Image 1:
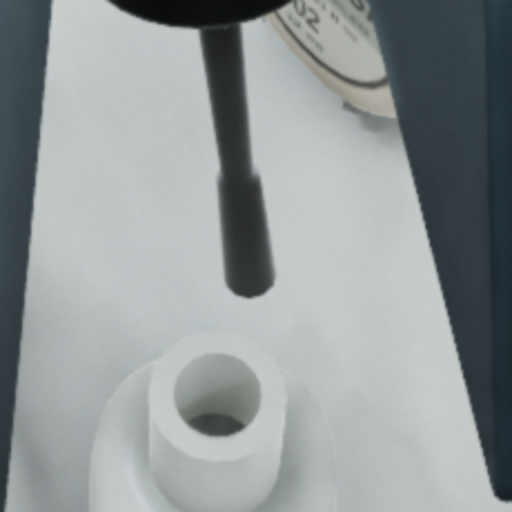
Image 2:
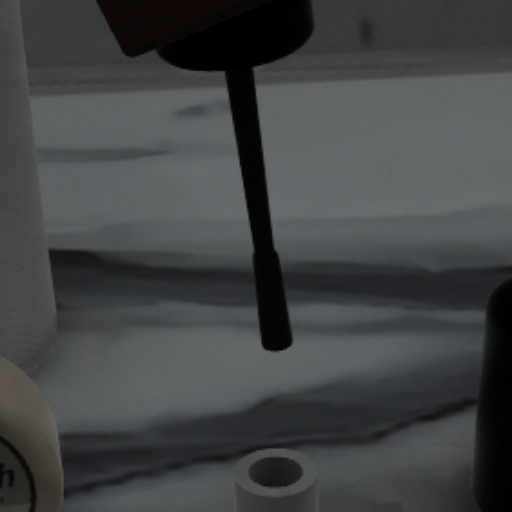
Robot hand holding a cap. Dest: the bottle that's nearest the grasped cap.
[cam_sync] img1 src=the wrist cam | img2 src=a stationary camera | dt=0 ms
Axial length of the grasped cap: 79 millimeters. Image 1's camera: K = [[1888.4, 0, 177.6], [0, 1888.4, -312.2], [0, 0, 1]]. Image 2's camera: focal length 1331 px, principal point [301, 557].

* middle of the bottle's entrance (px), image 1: [217, 394]

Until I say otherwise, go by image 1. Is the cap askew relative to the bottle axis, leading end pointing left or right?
right

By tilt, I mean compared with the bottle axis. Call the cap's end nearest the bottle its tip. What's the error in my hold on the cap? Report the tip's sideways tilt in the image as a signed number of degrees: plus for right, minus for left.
6.2°

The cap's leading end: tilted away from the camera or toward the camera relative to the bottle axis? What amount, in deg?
toward, 3.2 degrees

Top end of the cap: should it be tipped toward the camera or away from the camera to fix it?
toward
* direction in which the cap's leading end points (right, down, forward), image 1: [0.09, 0.77, 0.63]
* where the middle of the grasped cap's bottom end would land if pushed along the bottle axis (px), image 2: [279, 463]
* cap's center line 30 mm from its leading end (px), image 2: [244, 109]
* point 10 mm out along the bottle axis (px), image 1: [220, 332]
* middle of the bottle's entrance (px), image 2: [275, 471]
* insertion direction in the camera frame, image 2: [0.01, 0.79, 0.62]
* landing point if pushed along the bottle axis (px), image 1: [242, 390]
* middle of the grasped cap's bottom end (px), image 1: [250, 274]
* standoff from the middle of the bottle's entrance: 18.0 mm
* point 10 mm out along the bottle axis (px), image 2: [274, 406]
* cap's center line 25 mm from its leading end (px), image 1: [223, 58]
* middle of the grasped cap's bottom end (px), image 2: [277, 342]
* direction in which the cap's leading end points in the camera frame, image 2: [0.11, 0.74, 0.67]
